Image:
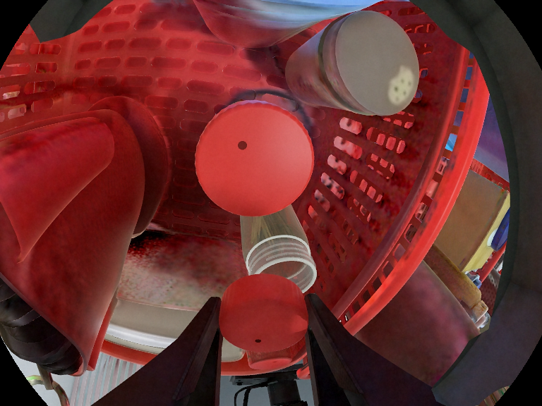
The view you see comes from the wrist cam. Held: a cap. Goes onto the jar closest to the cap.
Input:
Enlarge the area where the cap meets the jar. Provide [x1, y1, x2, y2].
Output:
[190, 190, 390, 390]
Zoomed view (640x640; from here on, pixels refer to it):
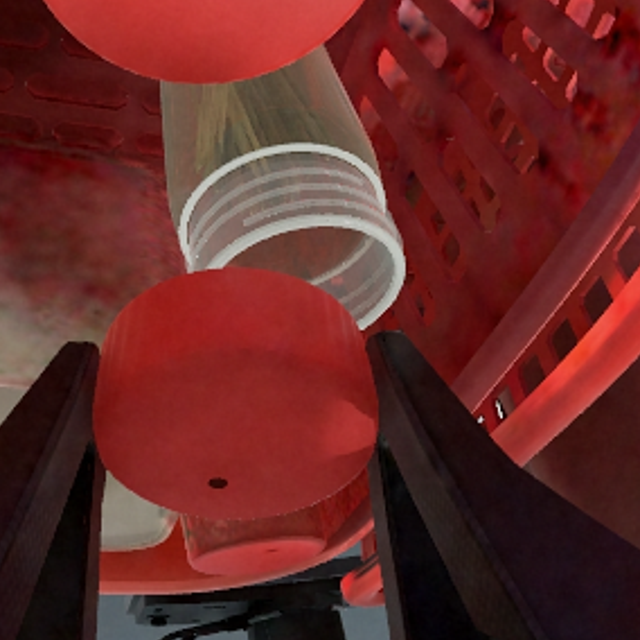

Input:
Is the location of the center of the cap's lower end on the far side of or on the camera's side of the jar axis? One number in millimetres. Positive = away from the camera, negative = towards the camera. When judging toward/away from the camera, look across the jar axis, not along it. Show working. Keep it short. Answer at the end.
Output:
Leading end at (234, 371), jar at (303, 295)
Gap along the axis ≈ 6.5 mm
Pushed straight on, it lands at (228, 339)
Its miss has a component of 27.4 px away from the camera
Scale that way ≈ 3.55 px/mm
Offset = 27.4 / 3.55 = 7.7 mm
Answer: +7.7

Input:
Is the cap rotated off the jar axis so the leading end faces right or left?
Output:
Right

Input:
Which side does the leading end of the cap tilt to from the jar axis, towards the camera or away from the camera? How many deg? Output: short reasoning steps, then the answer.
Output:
If it were straight, the cap would be seen about 58° from end-on
It's seen about 45° from end-on
Its tail end leans 58 - 45 = 13° towards the camera, so its leading end points away from the camera
Answer: Away, 13°

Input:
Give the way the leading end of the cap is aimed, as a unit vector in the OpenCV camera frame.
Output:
[-0.05, -0.28, 0.96]

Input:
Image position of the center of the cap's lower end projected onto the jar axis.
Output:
(312, 327)
